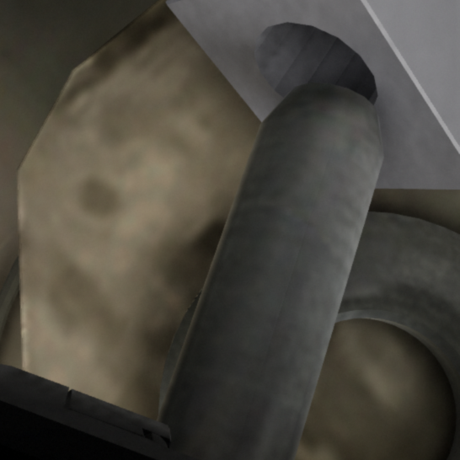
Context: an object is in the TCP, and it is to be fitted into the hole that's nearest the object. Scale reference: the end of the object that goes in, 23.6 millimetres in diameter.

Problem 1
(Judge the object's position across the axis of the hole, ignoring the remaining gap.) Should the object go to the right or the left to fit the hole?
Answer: It should go to the left.
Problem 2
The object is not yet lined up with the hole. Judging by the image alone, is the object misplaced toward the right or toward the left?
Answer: Toward the right
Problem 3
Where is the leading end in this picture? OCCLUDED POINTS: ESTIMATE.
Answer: (331, 109)
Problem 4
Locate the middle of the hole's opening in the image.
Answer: (313, 74)
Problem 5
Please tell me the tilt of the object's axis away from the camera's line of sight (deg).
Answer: 60
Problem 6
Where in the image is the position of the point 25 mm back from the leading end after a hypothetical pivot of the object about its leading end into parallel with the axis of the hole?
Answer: (267, 210)
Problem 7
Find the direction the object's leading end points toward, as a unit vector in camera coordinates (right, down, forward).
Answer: [0.34, -0.90, 0.26]
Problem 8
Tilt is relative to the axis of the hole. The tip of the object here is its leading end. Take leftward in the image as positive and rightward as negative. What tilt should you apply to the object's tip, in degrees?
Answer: -13°
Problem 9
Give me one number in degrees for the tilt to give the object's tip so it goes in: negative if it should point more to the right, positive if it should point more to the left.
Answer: -13°
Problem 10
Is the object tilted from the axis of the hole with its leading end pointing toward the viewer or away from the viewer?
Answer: Toward
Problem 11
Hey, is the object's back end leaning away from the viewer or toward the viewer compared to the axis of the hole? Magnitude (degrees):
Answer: 2° away
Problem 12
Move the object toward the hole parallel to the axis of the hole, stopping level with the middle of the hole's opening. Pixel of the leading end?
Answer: (342, 91)
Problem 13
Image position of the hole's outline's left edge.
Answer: (255, 39)
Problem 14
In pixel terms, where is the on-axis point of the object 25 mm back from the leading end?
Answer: (294, 225)
